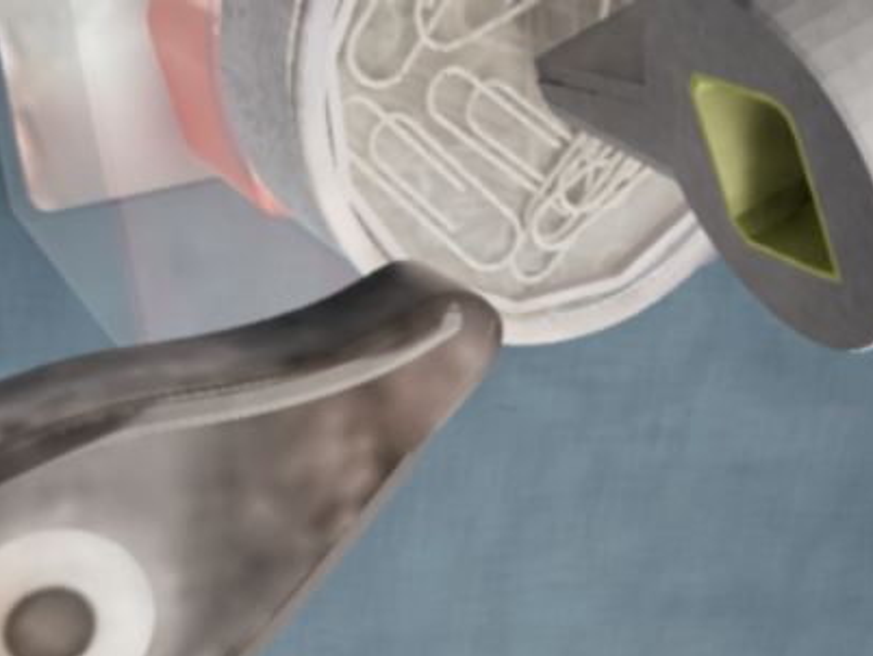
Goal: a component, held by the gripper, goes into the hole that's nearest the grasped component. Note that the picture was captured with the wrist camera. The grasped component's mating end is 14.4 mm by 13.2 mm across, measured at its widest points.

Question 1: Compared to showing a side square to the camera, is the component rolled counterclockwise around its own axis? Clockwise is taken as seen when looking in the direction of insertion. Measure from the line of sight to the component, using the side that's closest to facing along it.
no
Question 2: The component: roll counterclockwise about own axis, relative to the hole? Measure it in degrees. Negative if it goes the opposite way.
-1
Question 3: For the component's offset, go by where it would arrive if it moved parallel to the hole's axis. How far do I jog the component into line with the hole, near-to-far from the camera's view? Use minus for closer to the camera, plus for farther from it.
+4 mm
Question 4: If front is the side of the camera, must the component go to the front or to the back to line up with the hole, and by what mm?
To the back, 4 mm.
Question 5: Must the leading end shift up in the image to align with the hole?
no
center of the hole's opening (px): (761,176)
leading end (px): (470,293)
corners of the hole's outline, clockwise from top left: (688,77), (788,109), (836,278), (738,234)
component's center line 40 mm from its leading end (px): (74,579)
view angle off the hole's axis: 66°
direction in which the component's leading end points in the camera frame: [0.80, -0.59, 0.10]
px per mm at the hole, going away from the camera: 5.0
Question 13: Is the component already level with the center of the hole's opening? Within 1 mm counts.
no
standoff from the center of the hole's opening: 29 mm
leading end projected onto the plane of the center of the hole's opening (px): (755,124)
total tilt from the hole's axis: 5°
